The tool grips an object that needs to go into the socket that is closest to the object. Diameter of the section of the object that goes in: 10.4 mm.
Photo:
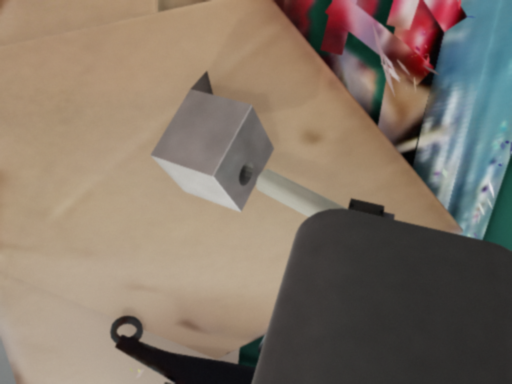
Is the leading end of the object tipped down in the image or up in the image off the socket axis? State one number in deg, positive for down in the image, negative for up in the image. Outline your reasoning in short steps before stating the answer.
Leading end at (261, 178)
20 mm back along its center line: (299, 197)
If it were straight, that would be at (301, 191)
The difference has a component of 6.8 px down in the image
At about 2.33 px/mm, that's 6.8 / 2.33 = 2.9 mm
Its back end leans asin(2.9 / 20) = 8° that way, so its leading end points up in the image
Answer: -8

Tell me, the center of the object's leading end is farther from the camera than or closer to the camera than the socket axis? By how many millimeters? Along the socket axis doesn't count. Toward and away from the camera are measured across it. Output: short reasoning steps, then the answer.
Leading end at (261, 178), socket at (246, 173)
Gap along the axis ≈ 5.8 mm
Pushed straight in, it lands at (251, 175)
Its miss has a component of 5.1 px farther from the camera
Scale that way ≈ 1.04 px/mm
Offset = 5.1 / 1.04 = 4.9 mm
Answer: farther, 4.9 mm

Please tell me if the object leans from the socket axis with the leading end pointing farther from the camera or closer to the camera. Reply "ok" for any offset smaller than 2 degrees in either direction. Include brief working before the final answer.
If it were straight, the object would be seen about 64° from end-on
It's seen about 64° from end-on
Its back end leans 64 - 64 = 0°
Answer: ok

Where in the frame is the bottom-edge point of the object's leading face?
(256, 189)

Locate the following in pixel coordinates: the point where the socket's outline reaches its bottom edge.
(242, 185)

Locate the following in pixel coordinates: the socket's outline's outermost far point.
(251, 175)

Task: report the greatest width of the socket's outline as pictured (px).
25 px

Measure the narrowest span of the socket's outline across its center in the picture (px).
12 px

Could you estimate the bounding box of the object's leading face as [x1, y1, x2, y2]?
[254, 168, 268, 189]

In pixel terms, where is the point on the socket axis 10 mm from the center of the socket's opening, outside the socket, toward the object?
(265, 180)

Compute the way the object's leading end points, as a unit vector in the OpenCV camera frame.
[-0.79, -0.43, 0.43]
